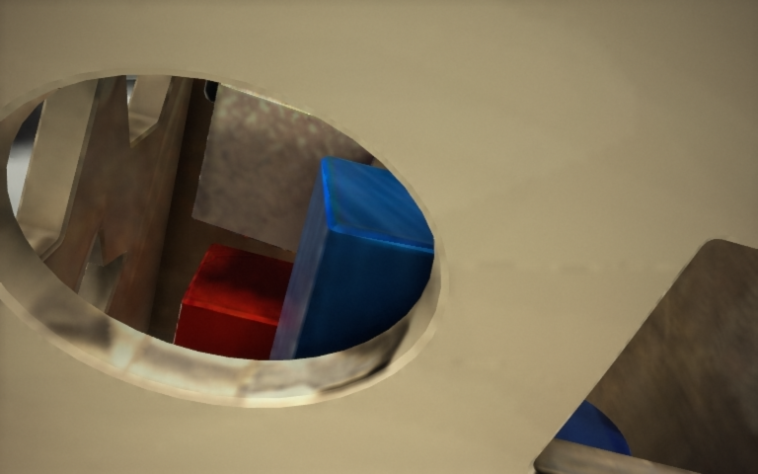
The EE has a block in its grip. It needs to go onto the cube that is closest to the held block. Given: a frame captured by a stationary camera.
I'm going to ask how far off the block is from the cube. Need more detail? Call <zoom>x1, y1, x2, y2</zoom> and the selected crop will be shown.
<zoom>40, 60, 380, 400</zoom>
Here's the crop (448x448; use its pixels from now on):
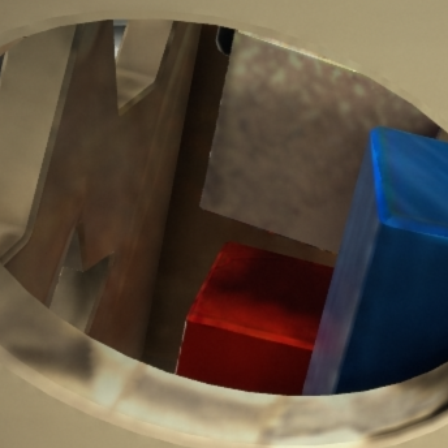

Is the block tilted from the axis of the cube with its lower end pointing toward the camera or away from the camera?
Away

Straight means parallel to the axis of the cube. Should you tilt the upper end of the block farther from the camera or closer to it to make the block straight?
farther

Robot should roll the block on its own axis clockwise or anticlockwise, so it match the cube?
anticlockwise

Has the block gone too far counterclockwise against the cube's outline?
No

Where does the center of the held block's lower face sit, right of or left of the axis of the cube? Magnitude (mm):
0 mm

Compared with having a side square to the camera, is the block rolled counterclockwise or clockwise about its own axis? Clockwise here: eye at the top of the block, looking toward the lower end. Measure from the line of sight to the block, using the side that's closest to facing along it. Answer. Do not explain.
Clockwise

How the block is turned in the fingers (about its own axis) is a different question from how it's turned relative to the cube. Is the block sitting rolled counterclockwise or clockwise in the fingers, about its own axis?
Clockwise

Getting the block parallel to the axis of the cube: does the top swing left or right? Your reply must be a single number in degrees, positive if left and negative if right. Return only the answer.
1

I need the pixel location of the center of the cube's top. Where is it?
(294, 294)

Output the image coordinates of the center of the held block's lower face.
(318, 203)

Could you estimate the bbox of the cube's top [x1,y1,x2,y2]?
[184, 237, 383, 361]

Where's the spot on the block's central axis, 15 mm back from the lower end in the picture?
(342, 117)

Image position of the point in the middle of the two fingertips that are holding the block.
(355, 76)

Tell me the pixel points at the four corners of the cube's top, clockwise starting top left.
(224, 237), (383, 277), (375, 361), (184, 315)

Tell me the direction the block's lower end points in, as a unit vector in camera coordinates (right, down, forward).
[-0.30, 0.85, 0.43]

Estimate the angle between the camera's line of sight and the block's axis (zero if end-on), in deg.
64

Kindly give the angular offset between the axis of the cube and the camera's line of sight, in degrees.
62

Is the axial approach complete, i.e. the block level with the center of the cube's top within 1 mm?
No

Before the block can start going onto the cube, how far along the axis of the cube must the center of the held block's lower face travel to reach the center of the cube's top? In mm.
17 mm
